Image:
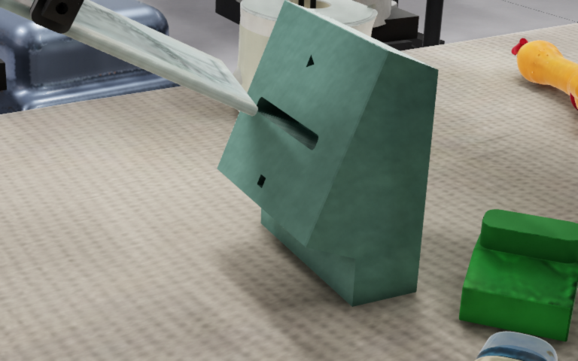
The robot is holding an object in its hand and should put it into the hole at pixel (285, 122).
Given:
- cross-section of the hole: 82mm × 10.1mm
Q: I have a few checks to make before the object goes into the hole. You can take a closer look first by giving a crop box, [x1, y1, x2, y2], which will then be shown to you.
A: [80, 0, 430, 350]
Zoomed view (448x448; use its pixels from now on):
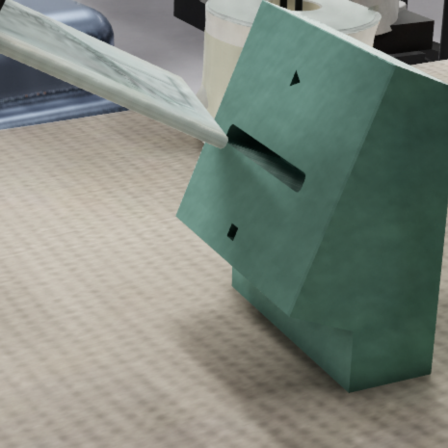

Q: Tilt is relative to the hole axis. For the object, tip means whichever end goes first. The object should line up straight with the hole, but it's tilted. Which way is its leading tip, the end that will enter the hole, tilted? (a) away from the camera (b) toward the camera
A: b

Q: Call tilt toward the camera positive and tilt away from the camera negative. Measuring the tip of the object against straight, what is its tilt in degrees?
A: +2°

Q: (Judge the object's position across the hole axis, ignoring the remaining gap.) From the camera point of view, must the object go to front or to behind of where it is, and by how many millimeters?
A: To front, 23 mm

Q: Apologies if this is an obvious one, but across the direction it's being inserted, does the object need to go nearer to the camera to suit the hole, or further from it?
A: nearer

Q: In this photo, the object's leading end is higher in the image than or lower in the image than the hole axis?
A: Higher

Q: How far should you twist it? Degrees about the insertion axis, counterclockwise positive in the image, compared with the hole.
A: +8

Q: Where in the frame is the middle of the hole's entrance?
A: (263, 156)

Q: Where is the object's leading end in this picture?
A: (203, 112)

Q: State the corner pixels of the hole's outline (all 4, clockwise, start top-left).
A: (231, 122), (307, 174), (298, 194), (224, 140)

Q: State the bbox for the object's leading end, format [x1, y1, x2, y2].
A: [177, 77, 231, 151]

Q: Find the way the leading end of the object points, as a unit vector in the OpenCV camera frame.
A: [0.79, 0.32, 0.52]

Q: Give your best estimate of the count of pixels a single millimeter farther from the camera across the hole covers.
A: 1.1

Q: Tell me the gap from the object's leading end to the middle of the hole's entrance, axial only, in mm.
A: 27
